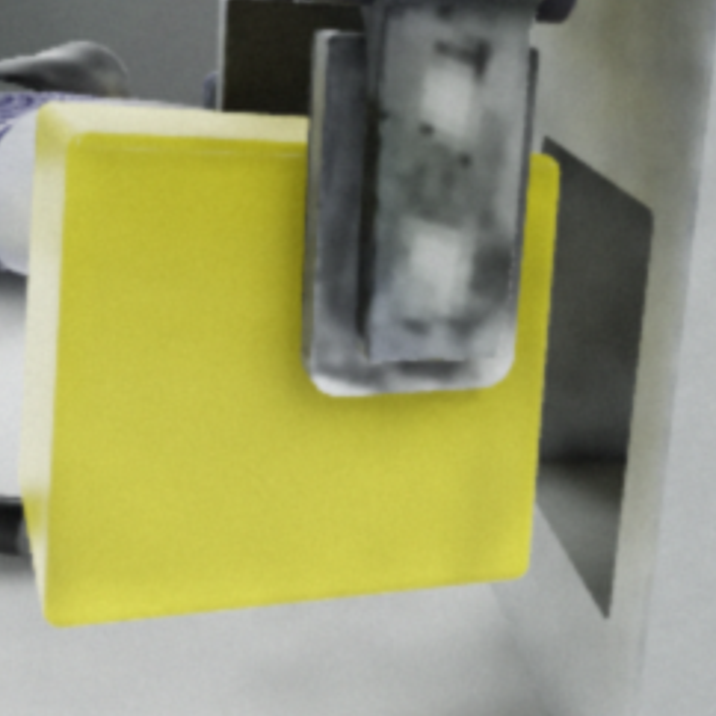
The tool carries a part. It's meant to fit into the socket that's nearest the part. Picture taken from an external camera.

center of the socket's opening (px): (572, 355)
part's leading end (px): (477, 329)
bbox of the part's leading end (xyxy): [408, 124, 566, 582]
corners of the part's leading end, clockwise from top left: (432, 124), (566, 157), (532, 582), (408, 462)
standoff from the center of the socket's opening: 12.9 mm
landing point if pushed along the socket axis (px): (575, 329)
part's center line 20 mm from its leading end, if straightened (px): (313, 328)
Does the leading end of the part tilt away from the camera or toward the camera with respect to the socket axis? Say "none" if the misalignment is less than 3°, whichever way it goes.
away
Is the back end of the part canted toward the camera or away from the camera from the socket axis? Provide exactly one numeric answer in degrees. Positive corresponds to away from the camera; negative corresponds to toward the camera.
-7
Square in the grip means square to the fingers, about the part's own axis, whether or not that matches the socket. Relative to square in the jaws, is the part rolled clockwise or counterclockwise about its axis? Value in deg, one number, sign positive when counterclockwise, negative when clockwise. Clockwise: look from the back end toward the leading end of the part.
3
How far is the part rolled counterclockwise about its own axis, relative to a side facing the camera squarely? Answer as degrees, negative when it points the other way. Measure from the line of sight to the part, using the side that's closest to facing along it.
-12
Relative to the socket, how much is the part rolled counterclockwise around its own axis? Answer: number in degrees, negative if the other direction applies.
6
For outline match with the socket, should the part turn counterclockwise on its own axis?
no
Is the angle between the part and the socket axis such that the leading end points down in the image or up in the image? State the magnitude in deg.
up, 1°
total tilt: 7°
